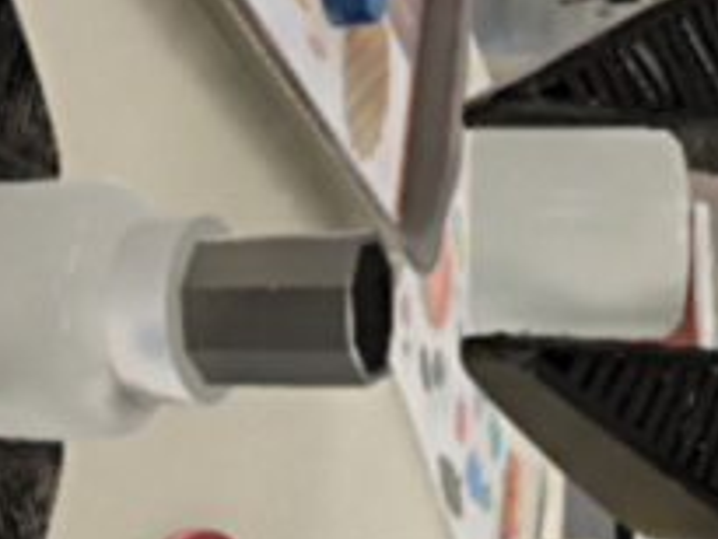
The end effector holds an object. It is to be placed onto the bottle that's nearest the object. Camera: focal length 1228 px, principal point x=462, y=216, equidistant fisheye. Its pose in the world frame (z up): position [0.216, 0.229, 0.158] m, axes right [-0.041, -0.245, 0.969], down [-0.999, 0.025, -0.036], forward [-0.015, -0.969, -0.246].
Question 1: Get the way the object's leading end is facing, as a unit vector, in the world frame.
[0.04, 0.22, -0.98]
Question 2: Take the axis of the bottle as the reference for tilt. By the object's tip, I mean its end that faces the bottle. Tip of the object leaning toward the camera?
Yes
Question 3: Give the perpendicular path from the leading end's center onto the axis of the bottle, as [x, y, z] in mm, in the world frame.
[-9.8, -2.7, 0.0]
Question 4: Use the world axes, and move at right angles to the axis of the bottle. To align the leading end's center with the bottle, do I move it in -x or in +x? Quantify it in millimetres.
9.8 mm -x
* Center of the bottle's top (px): x=373, y=308
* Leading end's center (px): x=472, y=233
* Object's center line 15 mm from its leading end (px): x=588, y=233
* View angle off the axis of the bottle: 71.5 degrees
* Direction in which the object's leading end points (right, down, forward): [-1.00, 0.00, 0.03]
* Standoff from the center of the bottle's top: 14.8 mm
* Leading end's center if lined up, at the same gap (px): x=479, y=306
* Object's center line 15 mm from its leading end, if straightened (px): x=587, y=229
